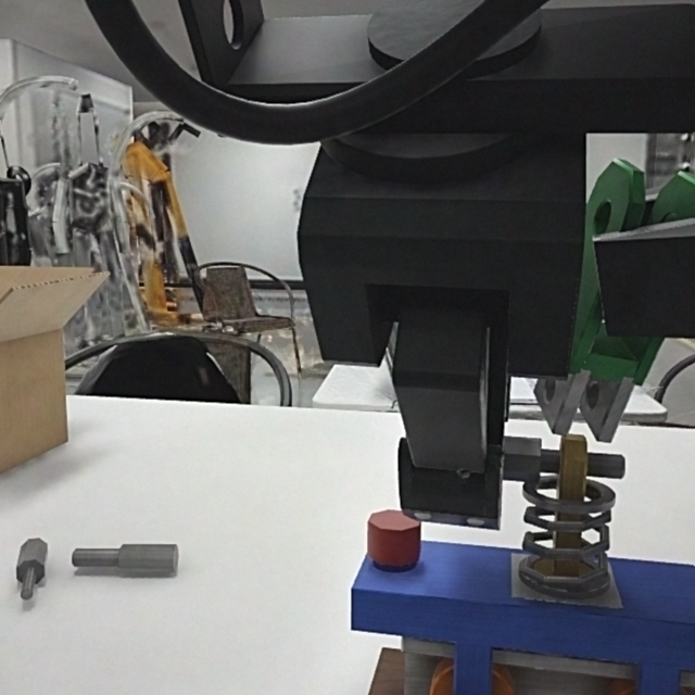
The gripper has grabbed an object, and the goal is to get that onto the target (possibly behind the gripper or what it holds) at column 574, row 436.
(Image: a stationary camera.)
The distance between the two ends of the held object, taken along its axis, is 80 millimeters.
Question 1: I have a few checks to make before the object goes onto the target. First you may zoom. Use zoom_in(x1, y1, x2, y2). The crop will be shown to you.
zoom_in(500, 320, 670, 490)
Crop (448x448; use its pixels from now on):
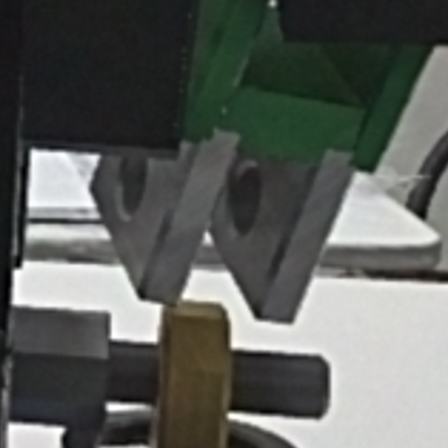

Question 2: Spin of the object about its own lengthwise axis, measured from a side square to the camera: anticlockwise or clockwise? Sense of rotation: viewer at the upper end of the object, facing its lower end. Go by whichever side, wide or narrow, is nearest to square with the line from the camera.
Anticlockwise

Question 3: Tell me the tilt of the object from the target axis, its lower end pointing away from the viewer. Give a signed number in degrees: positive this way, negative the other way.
13

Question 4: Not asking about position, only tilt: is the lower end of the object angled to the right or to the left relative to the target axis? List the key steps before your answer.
Lower end at (185, 258)
30 mm back along its center line: (268, 36)
If it were straight, that would be at (199, 10)
The difference has a component of 69.8 px to the right
At about 8.97 px/mm, that's 69.8 / 8.97 = 7.8 mm
Its upper end leans asin(7.8 / 30) = 15° that way, so its lower end points to the left
=> Left

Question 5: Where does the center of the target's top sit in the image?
(196, 308)

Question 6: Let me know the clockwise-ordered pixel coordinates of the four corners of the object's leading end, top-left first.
(84, 191), (230, 216), (296, 330), (135, 303)

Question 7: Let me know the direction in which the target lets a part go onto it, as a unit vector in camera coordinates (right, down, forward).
[-0.01, 0.99, 0.16]

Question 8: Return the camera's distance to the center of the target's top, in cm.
26.0 cm

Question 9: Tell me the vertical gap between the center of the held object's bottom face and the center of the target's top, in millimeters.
7.1 mm

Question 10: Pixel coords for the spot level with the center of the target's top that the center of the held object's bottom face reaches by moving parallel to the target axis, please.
(182, 314)

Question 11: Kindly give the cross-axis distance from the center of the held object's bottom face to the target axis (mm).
3.9 mm
